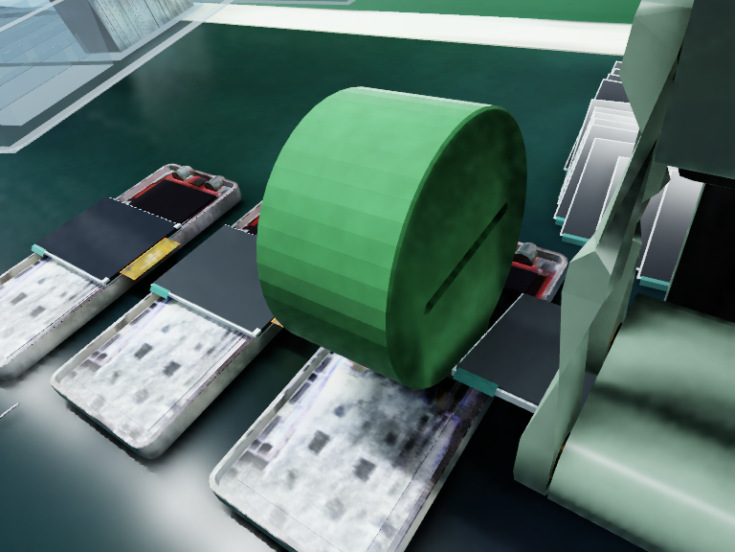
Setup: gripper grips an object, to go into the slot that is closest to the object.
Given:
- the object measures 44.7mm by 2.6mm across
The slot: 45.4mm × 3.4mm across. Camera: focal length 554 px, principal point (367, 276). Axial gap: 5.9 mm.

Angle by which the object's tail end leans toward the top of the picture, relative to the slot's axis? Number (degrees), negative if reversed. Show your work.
Leading end at (487, 330)
10 mm back along its center line: (522, 344)
If it were straight, that would be at (522, 343)
The difference has a component of 0.6 px toward the bottom of the picture
At about 3.76 px/mm, that's 0.6 / 3.76 = 0.2 mm
Its tail end leans asin(0.2 / 10) = 1° that way, so its leading end points toward the top of the picture
Answer: -1

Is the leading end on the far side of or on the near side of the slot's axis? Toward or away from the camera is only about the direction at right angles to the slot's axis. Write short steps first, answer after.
Leading end at (487, 330), slot at (469, 254)
Gap along the axis ≈ 5.9 mm
Pushed straight in, it lands at (468, 323)
Its miss has a component of 21.6 px to the far side
Scale that way ≈ 1.34 px/mm
Offset = 21.6 / 1.34 = 16.1 mm
Answer: far side

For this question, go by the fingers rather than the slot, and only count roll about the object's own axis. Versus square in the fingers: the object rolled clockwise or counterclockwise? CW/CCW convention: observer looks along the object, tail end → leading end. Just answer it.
clockwise

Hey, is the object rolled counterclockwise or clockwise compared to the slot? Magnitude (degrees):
clockwise, 14 deg

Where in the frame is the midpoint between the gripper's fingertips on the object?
(677, 409)

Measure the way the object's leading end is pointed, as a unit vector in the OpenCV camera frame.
[-0.80, -0.30, 0.51]

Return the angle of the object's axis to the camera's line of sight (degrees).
73 deg

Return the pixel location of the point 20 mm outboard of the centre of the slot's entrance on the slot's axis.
(545, 277)

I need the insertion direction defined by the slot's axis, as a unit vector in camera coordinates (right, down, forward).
[-0.81, -0.29, 0.52]
